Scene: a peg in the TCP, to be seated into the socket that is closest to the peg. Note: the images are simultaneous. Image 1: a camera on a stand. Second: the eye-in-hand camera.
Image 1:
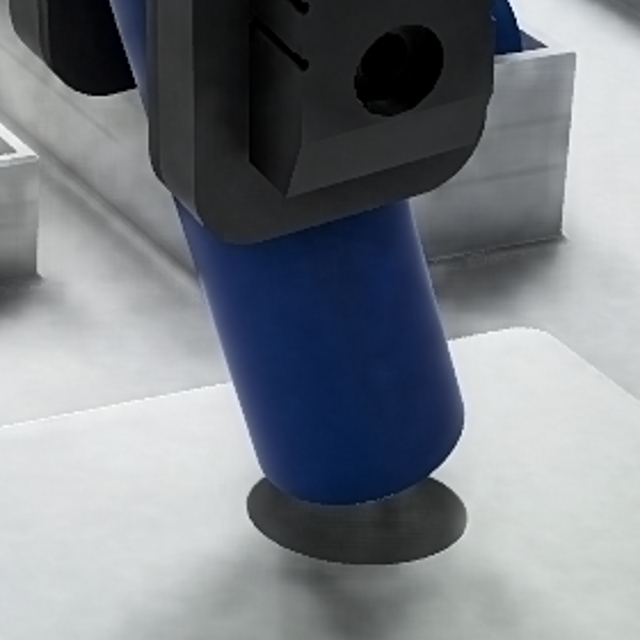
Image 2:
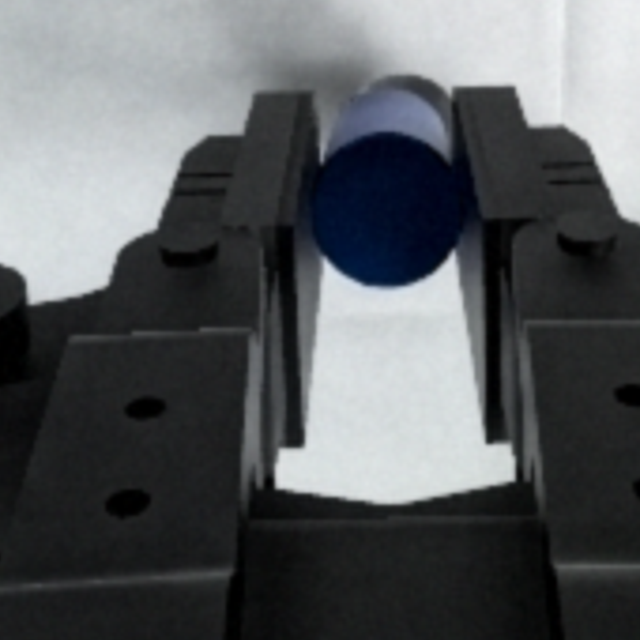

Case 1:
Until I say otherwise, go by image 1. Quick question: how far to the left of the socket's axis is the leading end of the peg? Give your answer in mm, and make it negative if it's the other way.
0.1
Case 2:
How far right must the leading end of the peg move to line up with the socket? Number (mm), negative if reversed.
0.1
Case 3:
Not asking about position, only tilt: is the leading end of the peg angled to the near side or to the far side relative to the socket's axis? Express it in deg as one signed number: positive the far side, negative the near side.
17
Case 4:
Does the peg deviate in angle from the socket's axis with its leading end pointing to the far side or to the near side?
Far side
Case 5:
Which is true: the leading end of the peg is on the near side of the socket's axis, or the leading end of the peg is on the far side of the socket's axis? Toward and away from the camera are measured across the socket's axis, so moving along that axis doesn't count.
Near side
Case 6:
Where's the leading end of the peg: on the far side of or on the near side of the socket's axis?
Near side
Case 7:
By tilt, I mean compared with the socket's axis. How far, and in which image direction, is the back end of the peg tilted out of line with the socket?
15° to the left
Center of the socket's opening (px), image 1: [356, 509]
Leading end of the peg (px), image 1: [360, 433]
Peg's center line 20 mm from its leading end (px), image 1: [302, 235]
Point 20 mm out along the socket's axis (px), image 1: [373, 273]
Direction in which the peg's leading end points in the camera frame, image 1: [0.27, 0.75, 0.60]
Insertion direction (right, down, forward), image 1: [-0.02, 0.92, 0.40]
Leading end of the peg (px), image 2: [389, 146]
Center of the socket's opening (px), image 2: [400, 128]
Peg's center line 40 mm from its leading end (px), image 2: [387, 195]
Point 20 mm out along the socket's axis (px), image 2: [418, 201]
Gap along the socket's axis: 8.1 mm
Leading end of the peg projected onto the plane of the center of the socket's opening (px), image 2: [382, 119]
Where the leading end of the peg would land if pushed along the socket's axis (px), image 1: [354, 528]
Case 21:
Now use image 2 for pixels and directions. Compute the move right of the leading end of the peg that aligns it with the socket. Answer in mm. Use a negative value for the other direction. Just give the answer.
2.2
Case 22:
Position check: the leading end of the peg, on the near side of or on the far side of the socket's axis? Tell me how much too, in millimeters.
Near side, 2.1 mm
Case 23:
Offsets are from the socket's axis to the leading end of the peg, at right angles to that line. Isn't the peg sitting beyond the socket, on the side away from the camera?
No
